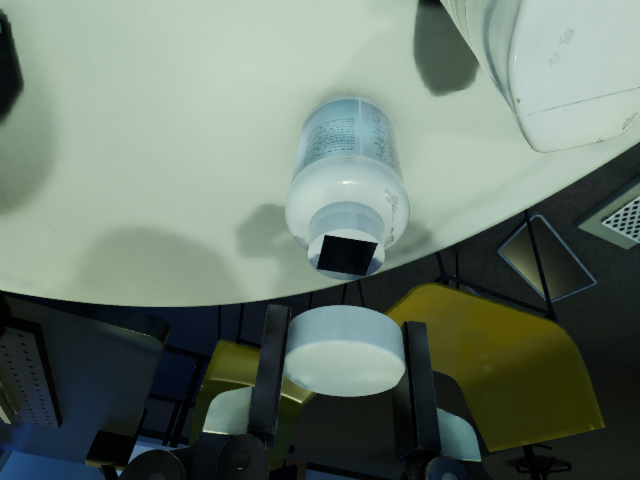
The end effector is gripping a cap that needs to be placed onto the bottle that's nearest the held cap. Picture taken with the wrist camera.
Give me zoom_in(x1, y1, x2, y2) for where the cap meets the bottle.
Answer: zoom_in(210, 210, 460, 460)
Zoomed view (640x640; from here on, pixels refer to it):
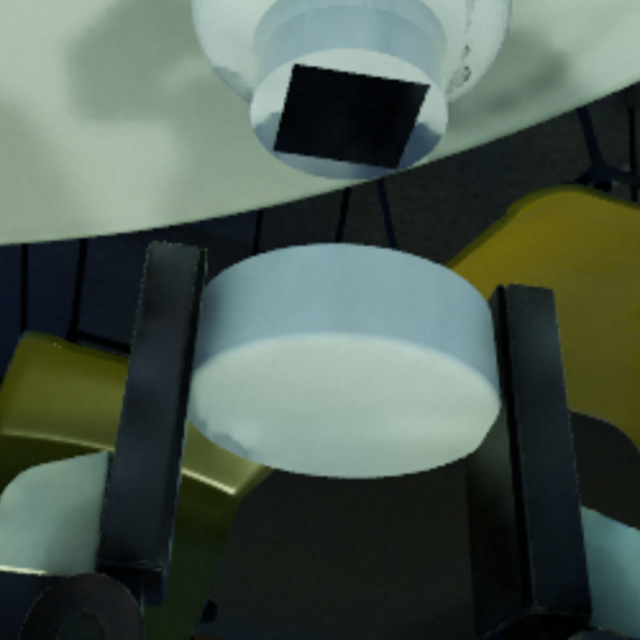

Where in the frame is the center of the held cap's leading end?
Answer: (341, 328)

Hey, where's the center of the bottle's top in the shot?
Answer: (348, 119)

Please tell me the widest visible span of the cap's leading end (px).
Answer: 298

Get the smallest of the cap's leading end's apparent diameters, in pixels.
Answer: 151

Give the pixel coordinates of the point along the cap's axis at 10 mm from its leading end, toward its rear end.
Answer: (340, 400)

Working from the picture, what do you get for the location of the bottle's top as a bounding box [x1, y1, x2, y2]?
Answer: [250, 49, 445, 179]

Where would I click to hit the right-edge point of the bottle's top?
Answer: (448, 121)

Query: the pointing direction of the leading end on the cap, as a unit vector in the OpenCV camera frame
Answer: [0.06, -0.71, 0.70]

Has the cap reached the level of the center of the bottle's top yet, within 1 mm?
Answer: no

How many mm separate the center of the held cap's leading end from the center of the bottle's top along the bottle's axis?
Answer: 35 mm

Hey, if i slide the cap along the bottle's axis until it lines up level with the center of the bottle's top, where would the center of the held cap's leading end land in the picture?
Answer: (345, 128)

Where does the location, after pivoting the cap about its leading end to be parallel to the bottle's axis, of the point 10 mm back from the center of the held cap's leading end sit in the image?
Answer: (340, 400)

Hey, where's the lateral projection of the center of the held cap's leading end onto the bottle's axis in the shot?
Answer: (345, 320)

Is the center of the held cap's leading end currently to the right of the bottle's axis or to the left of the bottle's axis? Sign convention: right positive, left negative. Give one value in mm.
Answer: 0

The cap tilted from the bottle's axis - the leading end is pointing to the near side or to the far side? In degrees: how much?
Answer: 0°

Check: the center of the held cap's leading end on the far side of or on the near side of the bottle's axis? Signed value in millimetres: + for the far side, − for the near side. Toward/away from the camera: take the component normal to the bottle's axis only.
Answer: 2
